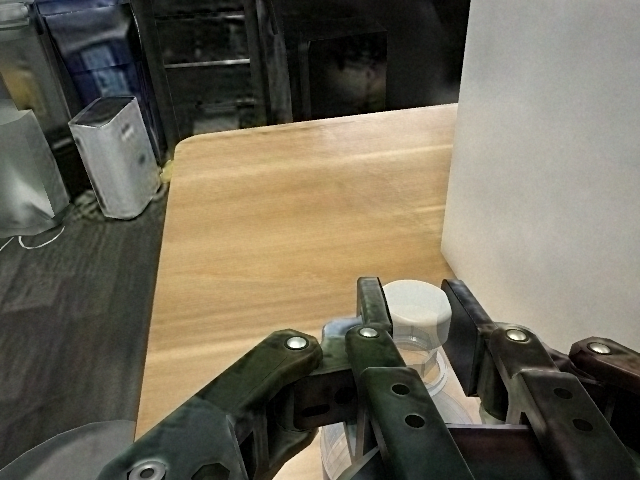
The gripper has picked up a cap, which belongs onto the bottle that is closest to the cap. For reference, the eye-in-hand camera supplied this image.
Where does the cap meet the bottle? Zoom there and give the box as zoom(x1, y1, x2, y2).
zoom(340, 270, 470, 400)
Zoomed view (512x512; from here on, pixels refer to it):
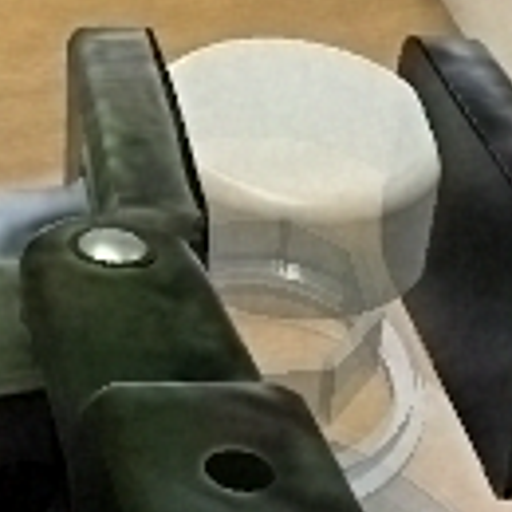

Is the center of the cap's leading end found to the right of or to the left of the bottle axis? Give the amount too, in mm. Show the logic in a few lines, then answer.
Leading end at (278,221), bottle at (267,287)
Gap along the axis ≈ 8.0 mm
Pushed straight on, it lands at (273,285)
Its miss has a component of 5.3 px right
Scale that way ≈ 11.59 px/mm
Offset = 5.3 / 11.59 = 0.5 mm
=> 0.5 mm right

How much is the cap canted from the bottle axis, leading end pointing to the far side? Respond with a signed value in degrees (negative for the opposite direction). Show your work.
If it were straight, the cap would be seen about 44° from end-on
It's seen about 53° from end-on
Its top leans 53 - 44 = 9° to the far side, so its leading end points to the near side
=> -9

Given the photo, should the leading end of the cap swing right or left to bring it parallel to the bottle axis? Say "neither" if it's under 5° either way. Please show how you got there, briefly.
Leading end at (278,221)
10 mm back along its center line: (291,125)
If it were straight, that would be at (286,136)
The difference has a component of 4.6 px right
At about 12.31 px/mm, that's 4.6 / 12.31 = 0.4 mm
Its top leans asin(0.4 / 10) = 2° that way, so its leading end points left
=> neither

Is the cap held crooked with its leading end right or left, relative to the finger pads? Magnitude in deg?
1° right
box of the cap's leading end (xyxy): [130, 135, 430, 320]
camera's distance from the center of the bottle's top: 17.5 cm
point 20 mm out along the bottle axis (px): (281,120)
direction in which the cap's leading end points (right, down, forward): [-0.02, 0.89, 0.46]
